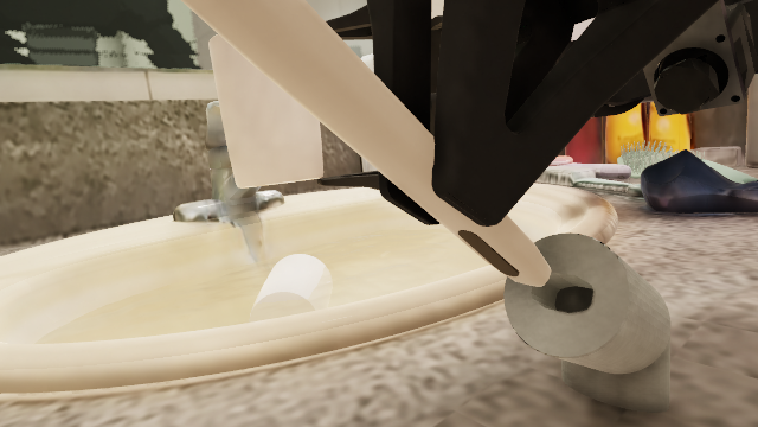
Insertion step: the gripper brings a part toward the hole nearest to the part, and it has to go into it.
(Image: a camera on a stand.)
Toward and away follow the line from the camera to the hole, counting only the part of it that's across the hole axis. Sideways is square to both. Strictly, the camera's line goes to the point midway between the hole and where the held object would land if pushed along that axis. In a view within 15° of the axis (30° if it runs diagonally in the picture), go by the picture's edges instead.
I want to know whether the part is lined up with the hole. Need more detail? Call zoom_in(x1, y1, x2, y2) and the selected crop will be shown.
zoom_in(480, 200, 640, 360)
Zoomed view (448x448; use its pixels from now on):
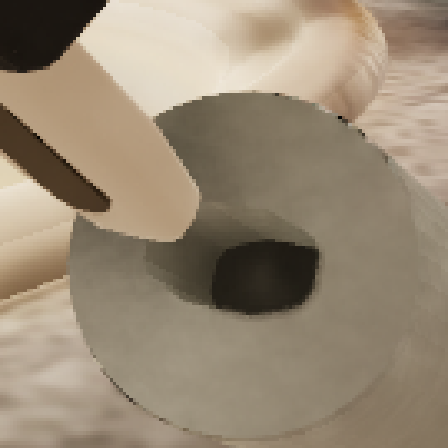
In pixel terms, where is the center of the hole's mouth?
[227, 257]
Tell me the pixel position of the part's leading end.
[163, 223]
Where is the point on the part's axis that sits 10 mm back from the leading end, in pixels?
[95, 159]
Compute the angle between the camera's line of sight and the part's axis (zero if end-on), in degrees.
40°
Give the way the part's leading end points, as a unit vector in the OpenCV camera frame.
[0.68, 0.54, 0.50]
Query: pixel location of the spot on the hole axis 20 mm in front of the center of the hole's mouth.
[115, 195]
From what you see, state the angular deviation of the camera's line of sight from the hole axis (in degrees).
24°
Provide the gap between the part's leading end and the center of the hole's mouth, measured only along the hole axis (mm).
7.1 mm
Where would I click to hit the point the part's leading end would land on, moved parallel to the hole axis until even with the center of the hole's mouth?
[199, 243]
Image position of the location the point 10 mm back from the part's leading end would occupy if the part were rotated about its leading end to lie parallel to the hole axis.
[104, 190]
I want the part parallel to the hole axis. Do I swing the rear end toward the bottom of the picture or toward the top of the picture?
down
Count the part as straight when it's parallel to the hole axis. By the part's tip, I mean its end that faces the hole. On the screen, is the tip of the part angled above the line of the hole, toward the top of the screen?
No
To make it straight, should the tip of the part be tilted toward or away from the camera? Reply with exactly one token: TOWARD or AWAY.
AWAY
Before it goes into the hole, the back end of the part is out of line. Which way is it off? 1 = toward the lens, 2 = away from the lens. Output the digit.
2
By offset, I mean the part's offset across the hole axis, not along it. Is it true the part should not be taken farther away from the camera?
Yes
